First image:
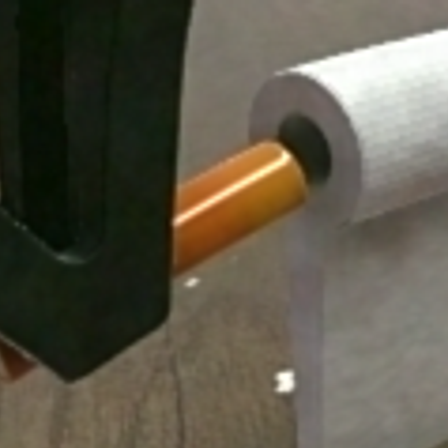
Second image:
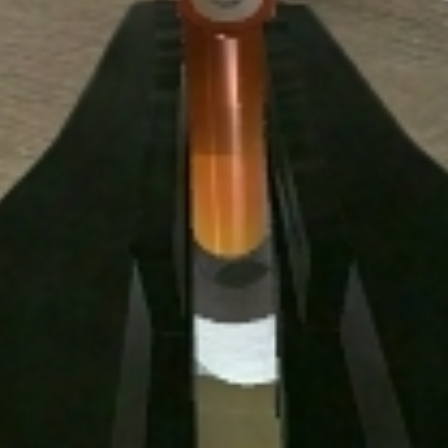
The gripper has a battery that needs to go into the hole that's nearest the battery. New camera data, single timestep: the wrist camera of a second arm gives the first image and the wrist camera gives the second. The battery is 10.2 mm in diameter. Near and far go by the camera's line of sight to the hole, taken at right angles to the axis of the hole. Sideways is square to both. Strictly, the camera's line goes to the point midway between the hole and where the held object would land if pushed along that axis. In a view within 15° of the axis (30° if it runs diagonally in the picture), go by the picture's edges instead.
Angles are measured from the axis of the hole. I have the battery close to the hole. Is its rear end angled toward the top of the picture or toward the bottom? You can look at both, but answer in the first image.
Bottom
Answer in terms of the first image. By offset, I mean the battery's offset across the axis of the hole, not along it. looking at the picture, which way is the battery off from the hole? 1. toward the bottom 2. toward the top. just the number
1
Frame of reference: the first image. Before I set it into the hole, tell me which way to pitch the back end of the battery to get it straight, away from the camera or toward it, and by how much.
Toward the camera by 7.7°
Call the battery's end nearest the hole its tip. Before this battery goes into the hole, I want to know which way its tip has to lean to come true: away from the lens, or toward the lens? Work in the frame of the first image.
Away from the lens
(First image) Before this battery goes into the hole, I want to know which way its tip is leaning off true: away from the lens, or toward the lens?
Toward the lens
